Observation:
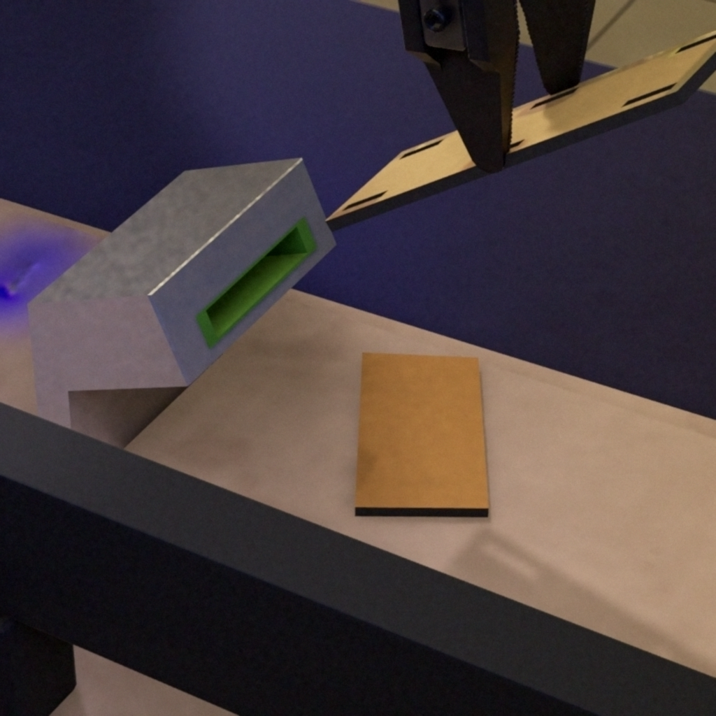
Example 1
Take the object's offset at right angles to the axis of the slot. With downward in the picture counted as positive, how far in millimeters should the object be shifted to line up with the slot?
+18.9 mm
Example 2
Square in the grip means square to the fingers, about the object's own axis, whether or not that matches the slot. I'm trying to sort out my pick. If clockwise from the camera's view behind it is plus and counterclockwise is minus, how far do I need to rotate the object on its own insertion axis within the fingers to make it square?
-2°
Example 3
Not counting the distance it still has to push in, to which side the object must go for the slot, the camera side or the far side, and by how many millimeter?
To the camera side, 13.9 mm.
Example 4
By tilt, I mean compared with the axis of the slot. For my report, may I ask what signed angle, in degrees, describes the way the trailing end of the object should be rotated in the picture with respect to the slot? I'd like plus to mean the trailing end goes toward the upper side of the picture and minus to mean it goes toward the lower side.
-11°
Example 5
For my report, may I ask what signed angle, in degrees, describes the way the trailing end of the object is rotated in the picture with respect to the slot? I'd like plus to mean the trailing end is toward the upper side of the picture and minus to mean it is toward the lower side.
+11°
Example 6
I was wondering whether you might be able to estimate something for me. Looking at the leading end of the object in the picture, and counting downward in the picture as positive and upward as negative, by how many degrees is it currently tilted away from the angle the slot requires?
+11°
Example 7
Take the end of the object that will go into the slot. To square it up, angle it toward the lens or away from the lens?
Toward the lens
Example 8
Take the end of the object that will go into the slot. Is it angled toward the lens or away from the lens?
Away from the lens
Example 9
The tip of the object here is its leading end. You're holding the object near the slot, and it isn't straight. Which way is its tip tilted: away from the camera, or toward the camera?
away
